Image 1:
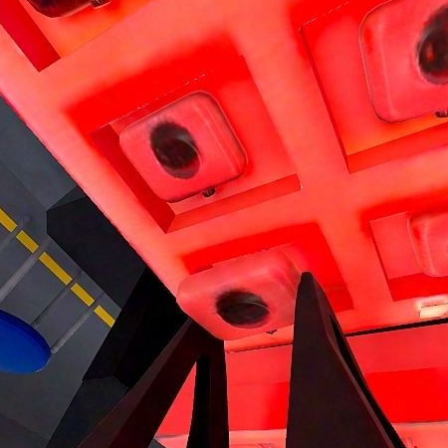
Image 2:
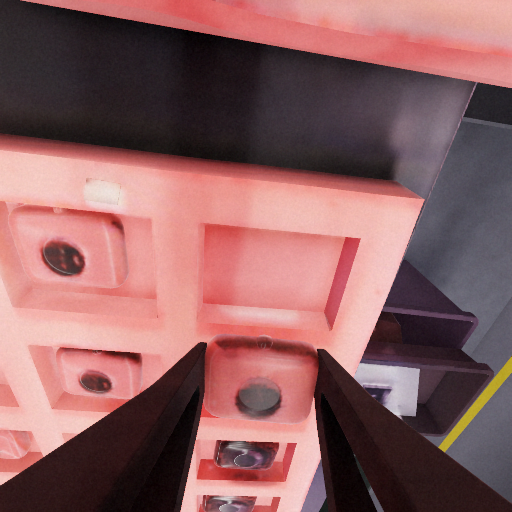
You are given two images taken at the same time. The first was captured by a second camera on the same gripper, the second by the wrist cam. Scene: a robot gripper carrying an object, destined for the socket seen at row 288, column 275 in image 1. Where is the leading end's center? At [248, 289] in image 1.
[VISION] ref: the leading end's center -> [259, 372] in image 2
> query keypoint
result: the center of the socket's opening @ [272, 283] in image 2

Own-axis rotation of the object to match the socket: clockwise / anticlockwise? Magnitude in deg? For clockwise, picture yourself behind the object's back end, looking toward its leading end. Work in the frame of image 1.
clockwise, 1.1°
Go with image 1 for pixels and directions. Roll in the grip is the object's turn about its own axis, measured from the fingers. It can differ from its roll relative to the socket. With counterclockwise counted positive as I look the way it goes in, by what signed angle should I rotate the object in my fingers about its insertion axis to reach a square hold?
2.9°
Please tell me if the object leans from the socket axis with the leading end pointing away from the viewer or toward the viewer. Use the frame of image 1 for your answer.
toward
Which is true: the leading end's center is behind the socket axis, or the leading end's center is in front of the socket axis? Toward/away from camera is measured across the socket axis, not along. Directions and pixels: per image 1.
in front
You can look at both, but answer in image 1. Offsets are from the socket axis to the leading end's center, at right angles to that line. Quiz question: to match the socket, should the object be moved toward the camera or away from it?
Away from it
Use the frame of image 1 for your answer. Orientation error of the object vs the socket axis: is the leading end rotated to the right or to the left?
left
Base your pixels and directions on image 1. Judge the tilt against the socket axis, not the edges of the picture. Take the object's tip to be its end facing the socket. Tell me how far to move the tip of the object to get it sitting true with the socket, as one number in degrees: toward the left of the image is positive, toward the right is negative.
-7.3°
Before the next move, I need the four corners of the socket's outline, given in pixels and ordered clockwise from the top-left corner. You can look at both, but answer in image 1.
[192, 268], [323, 233], [356, 308], [239, 330]
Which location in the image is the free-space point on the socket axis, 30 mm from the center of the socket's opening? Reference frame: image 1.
[269, 351]
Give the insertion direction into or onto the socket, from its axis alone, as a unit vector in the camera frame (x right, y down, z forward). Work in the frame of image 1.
[0.10, -0.56, 0.82]
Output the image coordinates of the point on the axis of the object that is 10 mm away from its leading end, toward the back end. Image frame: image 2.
[259, 393]
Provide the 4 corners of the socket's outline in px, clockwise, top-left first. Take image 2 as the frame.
[197, 221], [361, 237], [331, 331], [196, 322]
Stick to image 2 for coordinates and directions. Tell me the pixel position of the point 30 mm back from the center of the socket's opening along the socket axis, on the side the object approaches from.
[278, 336]
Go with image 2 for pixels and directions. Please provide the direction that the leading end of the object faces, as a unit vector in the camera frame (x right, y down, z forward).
[0.03, -0.35, 0.94]
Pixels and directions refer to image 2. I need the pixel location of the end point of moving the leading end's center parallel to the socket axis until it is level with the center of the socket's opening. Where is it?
[258, 330]
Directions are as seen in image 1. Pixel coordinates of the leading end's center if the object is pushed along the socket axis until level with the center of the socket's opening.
[256, 246]
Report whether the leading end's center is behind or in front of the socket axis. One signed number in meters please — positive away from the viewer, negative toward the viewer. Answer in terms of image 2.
+0.026
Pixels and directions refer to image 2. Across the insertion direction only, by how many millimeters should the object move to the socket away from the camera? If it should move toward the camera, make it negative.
-26 mm
